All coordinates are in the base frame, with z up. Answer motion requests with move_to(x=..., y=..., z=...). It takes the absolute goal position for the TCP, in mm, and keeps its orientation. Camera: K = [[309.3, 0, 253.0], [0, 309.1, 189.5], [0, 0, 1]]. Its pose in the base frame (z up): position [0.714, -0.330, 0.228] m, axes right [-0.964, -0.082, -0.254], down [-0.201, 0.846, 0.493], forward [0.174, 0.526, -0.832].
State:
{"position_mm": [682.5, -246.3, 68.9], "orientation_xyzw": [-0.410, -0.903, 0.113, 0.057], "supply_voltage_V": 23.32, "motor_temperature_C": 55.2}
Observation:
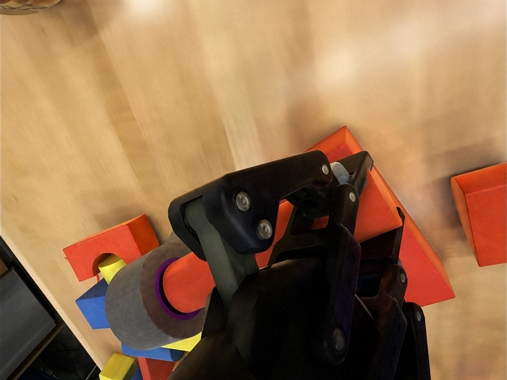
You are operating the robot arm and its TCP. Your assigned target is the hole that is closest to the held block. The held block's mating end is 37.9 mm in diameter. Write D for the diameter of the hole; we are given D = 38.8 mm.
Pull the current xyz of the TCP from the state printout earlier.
[682.5, -246.3, 68.9]
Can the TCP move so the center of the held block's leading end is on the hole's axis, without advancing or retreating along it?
move_to(x=682.3, y=-246.1, z=68.8)
